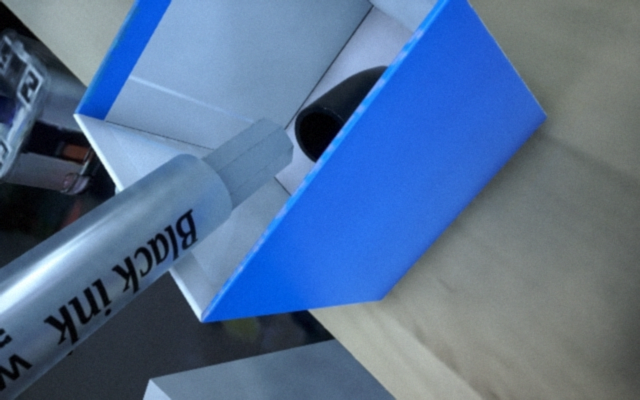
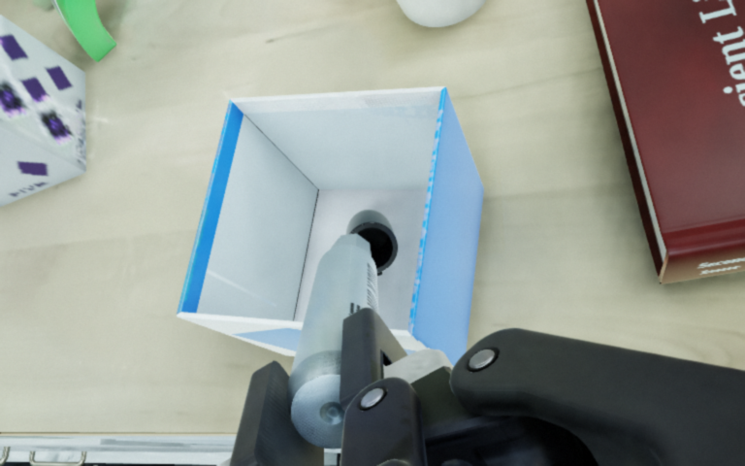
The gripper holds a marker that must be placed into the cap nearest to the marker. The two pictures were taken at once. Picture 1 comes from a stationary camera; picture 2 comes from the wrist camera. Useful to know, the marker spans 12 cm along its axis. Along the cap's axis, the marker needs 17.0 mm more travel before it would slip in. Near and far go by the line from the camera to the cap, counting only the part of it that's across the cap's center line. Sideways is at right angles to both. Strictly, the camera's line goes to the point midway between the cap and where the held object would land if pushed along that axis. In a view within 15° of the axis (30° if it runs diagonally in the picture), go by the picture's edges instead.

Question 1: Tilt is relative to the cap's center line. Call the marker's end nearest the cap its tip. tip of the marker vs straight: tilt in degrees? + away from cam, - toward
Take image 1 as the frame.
-3°

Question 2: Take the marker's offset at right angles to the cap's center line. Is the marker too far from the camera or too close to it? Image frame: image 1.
Too far from the camera, by 1.8 mm.

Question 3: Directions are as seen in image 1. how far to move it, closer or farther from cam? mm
closer, 1.8 mm

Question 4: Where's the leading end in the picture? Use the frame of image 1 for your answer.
(272, 142)

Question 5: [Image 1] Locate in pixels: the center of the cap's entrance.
(322, 138)

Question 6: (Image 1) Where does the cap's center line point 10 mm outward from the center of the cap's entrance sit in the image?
(306, 152)

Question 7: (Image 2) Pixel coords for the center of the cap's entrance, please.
(371, 248)

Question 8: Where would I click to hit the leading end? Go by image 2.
(351, 253)

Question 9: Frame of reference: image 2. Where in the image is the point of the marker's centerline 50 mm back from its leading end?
(346, 299)

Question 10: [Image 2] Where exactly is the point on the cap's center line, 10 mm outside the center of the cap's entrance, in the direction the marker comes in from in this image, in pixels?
(372, 254)

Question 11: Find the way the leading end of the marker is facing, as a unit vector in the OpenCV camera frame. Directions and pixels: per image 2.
[0.00, -0.26, 0.97]

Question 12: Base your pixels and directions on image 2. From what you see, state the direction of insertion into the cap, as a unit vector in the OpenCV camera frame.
[-0.04, -0.22, 0.98]

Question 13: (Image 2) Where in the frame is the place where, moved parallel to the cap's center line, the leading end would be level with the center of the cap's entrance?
(351, 242)

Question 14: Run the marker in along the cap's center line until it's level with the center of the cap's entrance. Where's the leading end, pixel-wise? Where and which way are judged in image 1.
(302, 119)

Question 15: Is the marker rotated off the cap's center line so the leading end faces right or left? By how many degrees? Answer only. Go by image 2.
right, 2°

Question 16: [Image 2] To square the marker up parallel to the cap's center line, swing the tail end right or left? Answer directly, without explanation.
right

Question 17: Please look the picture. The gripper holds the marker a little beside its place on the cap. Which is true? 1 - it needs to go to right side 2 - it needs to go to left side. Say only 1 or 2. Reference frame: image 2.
1
